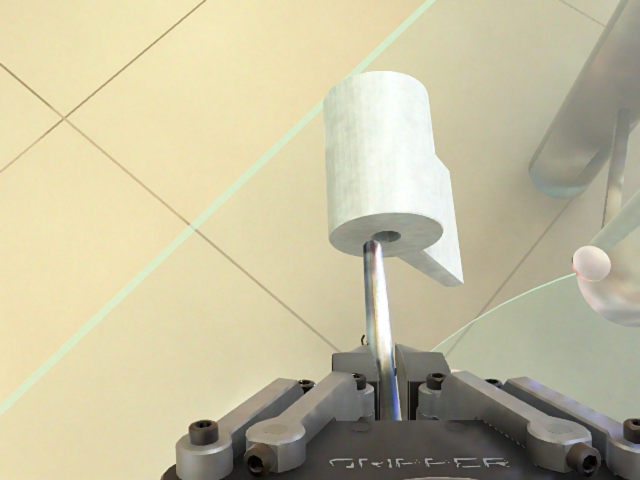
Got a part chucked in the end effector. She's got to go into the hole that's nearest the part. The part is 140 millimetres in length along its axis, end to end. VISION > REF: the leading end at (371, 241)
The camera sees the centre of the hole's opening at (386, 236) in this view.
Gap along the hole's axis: 6 mm
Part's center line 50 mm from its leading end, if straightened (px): (381, 376)
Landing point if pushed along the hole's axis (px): (370, 228)
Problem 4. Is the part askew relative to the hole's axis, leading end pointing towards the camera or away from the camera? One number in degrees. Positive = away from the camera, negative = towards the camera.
0
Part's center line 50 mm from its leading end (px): (381, 376)
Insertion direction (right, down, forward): [-0.03, -0.92, 0.39]
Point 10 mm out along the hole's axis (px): (387, 261)
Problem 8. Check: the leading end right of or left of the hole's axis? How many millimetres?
Left, 6 mm
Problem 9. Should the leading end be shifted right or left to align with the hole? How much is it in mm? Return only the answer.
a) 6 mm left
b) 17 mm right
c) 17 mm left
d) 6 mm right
d
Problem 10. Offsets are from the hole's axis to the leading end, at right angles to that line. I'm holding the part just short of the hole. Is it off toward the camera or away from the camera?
It's off toward the camera.
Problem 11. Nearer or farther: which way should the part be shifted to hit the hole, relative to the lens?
Farther
